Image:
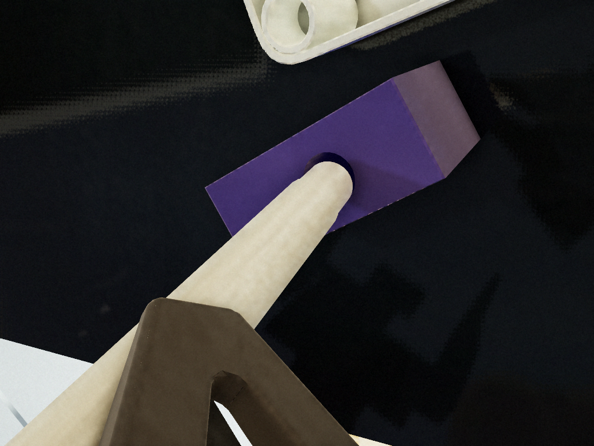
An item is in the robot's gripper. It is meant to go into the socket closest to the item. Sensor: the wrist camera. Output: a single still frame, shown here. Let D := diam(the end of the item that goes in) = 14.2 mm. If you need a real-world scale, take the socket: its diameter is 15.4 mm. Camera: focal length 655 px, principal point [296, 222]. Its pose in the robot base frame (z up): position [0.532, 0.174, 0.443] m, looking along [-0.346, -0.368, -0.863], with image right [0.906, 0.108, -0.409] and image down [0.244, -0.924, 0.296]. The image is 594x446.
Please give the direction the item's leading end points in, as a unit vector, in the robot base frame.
[-0.10, 0.04, -0.99]
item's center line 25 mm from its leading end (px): [300, 216]

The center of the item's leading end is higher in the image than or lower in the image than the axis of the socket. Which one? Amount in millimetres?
1.2 mm higher

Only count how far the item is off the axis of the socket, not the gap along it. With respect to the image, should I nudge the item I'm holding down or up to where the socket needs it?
down

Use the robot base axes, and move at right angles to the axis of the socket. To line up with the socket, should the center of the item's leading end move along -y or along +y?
-y

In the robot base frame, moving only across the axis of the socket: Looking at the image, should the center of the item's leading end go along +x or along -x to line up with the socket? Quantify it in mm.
3.4 mm -x
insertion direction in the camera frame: [0.41, -0.30, 0.86]
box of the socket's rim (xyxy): [303, 152, 354, 206]

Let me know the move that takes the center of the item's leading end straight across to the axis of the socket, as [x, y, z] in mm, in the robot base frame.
[-3.4, -1.7, 0.0]

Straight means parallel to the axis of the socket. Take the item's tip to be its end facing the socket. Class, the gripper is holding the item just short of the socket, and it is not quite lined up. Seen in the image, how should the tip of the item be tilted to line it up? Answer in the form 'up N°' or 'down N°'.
down 3°

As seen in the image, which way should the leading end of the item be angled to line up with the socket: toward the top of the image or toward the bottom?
bottom

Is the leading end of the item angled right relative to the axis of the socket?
no

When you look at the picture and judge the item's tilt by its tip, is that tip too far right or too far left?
The tip is too far left.
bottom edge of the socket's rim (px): [328, 206]
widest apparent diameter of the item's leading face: 48 px
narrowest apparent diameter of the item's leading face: 44 px
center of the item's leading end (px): [330, 183]
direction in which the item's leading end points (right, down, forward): [0.32, -0.36, 0.88]

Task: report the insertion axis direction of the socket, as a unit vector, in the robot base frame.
[0.00, 0.00, -1.00]
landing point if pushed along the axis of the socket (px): [340, 176]
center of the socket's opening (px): [328, 179]
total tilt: 6°
